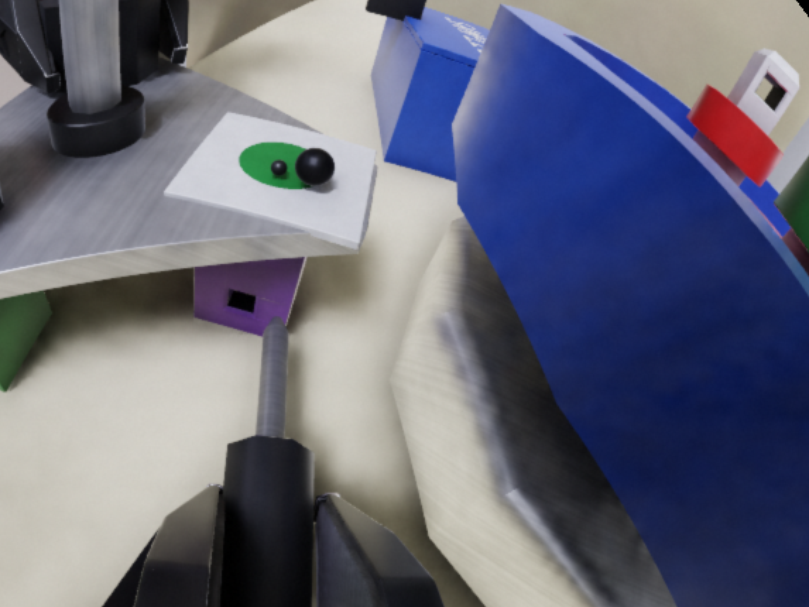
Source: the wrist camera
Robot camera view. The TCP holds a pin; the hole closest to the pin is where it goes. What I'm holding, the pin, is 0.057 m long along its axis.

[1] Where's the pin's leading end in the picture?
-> (277, 318)
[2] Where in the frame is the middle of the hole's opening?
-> (240, 302)
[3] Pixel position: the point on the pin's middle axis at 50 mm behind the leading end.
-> (262, 579)
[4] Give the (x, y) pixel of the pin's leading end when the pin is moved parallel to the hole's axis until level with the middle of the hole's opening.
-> (284, 295)
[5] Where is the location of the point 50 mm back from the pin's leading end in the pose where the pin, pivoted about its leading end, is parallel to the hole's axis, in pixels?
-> (196, 568)
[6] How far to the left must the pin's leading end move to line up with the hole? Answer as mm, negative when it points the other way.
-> 8.3
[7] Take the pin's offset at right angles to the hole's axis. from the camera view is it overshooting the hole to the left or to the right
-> to the right
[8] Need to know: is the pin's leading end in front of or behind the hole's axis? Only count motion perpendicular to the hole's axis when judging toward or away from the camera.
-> in front
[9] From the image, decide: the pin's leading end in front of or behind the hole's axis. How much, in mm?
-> in front, 7.2 mm
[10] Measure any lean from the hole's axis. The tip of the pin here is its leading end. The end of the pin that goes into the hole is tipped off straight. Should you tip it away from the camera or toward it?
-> toward
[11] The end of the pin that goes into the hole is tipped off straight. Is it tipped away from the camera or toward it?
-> away
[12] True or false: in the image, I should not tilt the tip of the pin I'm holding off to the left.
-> True
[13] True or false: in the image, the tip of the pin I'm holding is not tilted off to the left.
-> False
